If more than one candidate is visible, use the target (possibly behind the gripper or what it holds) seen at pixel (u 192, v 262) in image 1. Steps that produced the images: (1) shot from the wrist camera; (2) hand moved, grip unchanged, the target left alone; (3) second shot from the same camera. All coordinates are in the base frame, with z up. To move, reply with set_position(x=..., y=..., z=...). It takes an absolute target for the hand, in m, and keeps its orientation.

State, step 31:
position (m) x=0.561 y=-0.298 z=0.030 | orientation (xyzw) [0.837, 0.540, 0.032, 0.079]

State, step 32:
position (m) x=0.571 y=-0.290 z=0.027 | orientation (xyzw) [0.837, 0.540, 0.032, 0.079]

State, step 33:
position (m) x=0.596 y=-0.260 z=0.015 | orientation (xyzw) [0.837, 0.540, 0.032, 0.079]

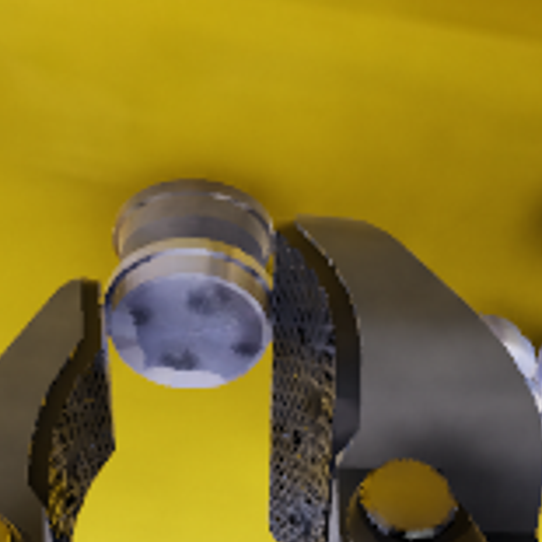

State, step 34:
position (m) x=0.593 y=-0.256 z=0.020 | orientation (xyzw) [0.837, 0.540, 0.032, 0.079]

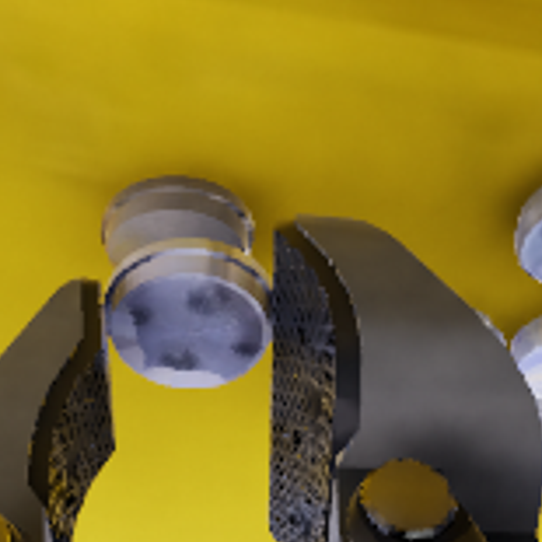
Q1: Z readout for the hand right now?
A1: 0.020 m
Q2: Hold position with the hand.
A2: set_position(x=0.593, y=-0.256, z=0.020)
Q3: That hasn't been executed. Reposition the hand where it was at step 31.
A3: set_position(x=0.561, y=-0.298, z=0.030)
